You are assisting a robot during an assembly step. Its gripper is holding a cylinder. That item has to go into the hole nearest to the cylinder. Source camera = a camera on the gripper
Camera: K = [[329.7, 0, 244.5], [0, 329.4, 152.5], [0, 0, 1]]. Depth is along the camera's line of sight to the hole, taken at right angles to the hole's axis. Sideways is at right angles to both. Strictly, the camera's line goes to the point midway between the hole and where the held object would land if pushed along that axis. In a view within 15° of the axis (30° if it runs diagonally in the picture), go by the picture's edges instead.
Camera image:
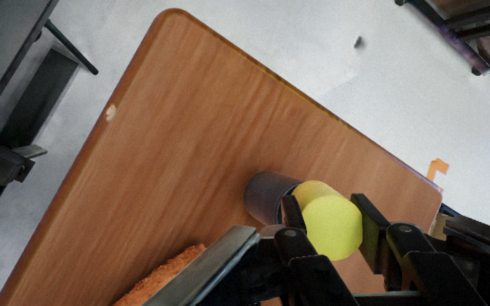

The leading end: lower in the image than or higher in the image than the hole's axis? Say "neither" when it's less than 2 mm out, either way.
Higher

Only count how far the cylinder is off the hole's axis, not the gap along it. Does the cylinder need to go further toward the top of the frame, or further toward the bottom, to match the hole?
Further toward the bottom

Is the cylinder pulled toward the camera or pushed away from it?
pulled

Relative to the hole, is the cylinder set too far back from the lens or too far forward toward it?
Too far forward toward the lens, 9.9 mm.

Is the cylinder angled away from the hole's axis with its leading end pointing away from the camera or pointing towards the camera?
Away

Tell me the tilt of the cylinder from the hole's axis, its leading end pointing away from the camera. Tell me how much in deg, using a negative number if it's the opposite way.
25
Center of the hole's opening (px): [304, 213]
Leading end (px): [313, 203]
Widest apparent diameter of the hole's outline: 60 px
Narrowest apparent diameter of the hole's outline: 50 px
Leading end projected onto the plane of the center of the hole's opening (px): [297, 197]
